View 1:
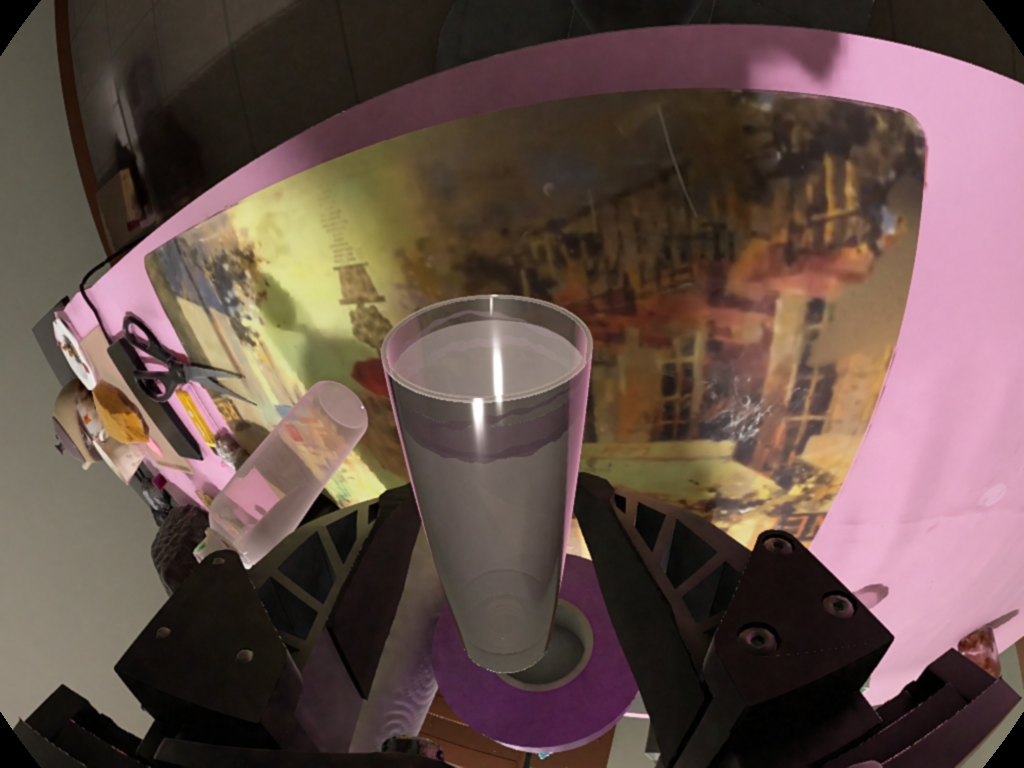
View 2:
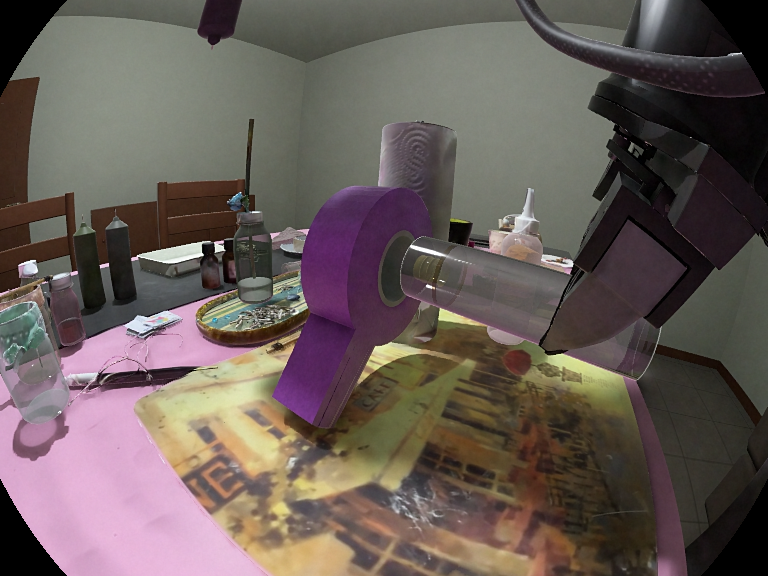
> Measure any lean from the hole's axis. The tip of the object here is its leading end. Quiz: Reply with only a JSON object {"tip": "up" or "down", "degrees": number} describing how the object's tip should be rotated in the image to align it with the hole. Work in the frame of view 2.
{"tip": "down", "degrees": 4}
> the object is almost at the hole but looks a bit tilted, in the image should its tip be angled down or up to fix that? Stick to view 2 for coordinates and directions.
its tip should be angled down.
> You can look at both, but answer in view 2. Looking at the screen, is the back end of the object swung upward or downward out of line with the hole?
downward
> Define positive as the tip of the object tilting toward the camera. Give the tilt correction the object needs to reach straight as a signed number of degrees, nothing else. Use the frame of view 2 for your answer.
7
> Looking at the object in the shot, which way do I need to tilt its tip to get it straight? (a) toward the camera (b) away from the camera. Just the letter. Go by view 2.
a
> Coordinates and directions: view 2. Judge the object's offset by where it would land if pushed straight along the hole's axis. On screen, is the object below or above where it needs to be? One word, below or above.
above
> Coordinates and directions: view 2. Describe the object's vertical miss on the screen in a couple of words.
Too far up
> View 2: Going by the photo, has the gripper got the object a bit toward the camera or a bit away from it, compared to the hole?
A bit away from the camera, 14.6 mm.
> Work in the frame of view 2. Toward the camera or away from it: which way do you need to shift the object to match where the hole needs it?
Toward
